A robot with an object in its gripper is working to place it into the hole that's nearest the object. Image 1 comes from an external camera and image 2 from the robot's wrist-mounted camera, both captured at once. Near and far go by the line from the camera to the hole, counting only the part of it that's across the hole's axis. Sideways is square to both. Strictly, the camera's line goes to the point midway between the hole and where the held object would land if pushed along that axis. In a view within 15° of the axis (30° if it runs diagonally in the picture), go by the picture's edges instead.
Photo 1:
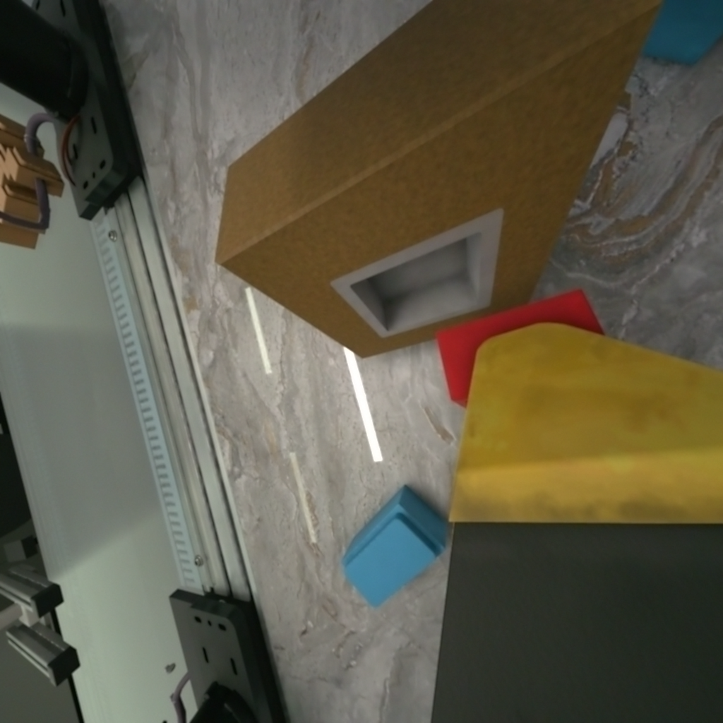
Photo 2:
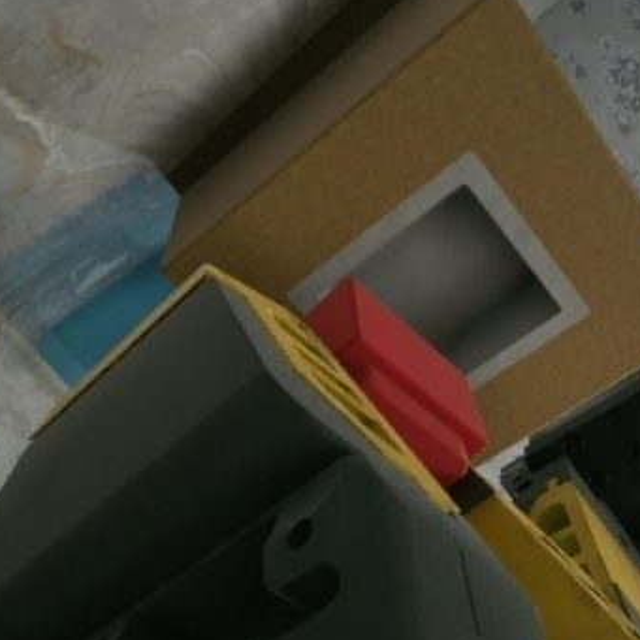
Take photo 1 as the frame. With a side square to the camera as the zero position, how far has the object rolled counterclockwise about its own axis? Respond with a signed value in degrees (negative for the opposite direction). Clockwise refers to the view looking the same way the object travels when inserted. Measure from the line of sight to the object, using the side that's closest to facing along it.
-5
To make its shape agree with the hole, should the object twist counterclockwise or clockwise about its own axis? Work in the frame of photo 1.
Clockwise
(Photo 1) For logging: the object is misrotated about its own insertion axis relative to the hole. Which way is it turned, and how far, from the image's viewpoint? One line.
counterclockwise 5 degrees
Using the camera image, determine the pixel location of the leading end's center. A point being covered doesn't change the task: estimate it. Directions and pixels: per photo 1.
(499,334)
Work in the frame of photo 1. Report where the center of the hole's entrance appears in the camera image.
(421,296)
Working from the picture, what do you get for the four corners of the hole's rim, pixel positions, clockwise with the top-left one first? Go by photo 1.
(348,285), (481,230), (478,304), (387,331)
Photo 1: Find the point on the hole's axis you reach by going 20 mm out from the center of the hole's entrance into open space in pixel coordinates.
(434,351)
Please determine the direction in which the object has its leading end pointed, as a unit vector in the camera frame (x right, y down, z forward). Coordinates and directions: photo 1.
[-0.09, -0.94, 0.34]
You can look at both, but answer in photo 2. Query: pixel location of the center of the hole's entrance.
(441,303)
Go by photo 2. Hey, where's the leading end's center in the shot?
(348,383)
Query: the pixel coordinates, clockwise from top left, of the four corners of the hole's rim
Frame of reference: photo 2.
(314,296), (465,181), (563,310), (422,404)
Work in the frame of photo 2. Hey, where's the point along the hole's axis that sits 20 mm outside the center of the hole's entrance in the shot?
(459,360)
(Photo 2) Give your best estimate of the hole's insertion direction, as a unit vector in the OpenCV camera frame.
[-0.07, -0.60, 0.80]
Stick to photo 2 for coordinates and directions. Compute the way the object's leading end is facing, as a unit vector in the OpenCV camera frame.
[-0.09, -0.59, 0.80]
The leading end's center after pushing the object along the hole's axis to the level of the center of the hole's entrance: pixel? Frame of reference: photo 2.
(343,333)
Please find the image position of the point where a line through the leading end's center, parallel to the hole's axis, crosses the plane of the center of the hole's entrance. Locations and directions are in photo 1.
(482,288)
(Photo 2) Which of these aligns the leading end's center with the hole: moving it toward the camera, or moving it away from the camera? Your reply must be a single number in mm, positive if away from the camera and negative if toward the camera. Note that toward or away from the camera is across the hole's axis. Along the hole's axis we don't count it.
-2.2
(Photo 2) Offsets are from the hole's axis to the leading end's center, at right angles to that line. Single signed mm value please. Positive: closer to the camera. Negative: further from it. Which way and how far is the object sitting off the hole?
-2.2
